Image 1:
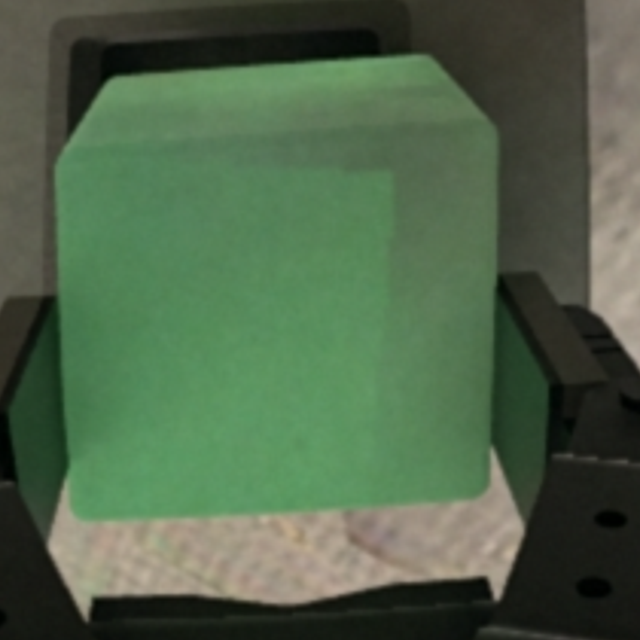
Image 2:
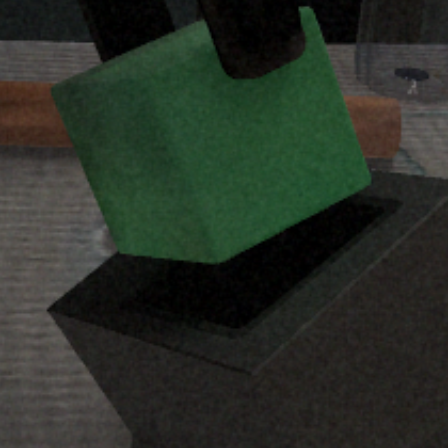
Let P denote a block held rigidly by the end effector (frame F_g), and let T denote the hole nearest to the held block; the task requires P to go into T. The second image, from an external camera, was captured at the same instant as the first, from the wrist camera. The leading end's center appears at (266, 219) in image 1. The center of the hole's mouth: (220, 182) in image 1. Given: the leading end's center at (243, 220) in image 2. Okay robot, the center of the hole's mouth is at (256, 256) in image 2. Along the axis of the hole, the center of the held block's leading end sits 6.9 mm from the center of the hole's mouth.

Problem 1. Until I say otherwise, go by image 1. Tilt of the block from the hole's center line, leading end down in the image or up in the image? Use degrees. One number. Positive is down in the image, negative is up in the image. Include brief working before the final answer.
Leading end at (266, 219)
50 mm back along its center line: (274, 341)
If it were straight, that would be at (245, 264)
The difference has a component of 77.7 px down in the image
At about 7.98 px/mm, that's 77.7 / 7.98 = 9.7 mm
Its tail end leans asin(9.7 / 50) = 11° that way, so its leading end points up in the image
Final answer: -11
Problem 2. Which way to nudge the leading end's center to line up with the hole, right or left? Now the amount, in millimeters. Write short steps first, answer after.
Leading end at (266, 219), hole at (220, 182)
Gap along the axis ≈ 6.9 mm
Pushed straight in, it lands at (268, 215)
Its miss has a component of 47.3 px right
Scale that way ≈ 5.87 px/mm
Offset = 47.3 / 5.87 = 8.1 mm
Final answer: left, 8.1 mm
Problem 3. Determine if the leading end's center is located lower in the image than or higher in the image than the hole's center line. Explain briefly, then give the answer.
Leading end at (266, 219), hole at (220, 182)
Gap along the axis ≈ 6.9 mm
Pushed straight in, it lands at (268, 215)
Its miss has a component of 32.1 px down in the image
Scale that way ≈ 5.86 px/mm
Offset = 32.1 / 5.86 = 5.5 mm
Final answer: lower
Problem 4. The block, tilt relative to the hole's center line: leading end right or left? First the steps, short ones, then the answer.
Leading end at (266, 219)
50 mm back along its center line: (274, 341)
If it were straight, that would be at (245, 264)
The difference has a component of 28.0 px right
At about 8.11 px/mm, that's 28.0 / 8.11 = 3.5 mm
Its tail end leans asin(3.5 / 50) = 4° that way, so its leading end points left
Final answer: left
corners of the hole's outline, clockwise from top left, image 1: (51, 33), (386, 19), (395, 332), (66, 340)
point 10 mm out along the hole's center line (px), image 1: (215, 187)
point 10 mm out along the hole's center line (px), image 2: (239, 226)
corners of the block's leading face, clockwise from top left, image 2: (116, 255), (260, 179), (375, 183), (222, 268)
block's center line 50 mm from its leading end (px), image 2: (177, 46)
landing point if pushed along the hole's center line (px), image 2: (255, 240)
